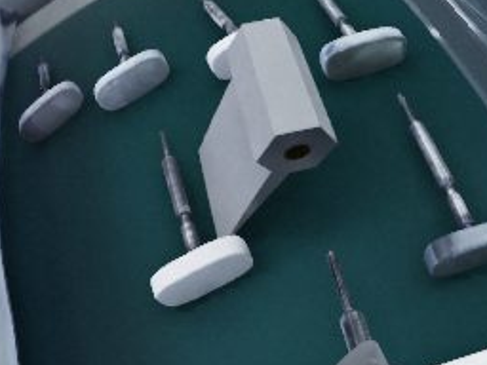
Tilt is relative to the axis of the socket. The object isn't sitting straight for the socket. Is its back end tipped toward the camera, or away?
Toward

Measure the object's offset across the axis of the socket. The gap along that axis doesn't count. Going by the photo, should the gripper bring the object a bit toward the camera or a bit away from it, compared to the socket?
A bit toward the camera, 3.5 mm.

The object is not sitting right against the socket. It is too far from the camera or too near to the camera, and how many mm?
Too far from the camera, by 3.5 mm.
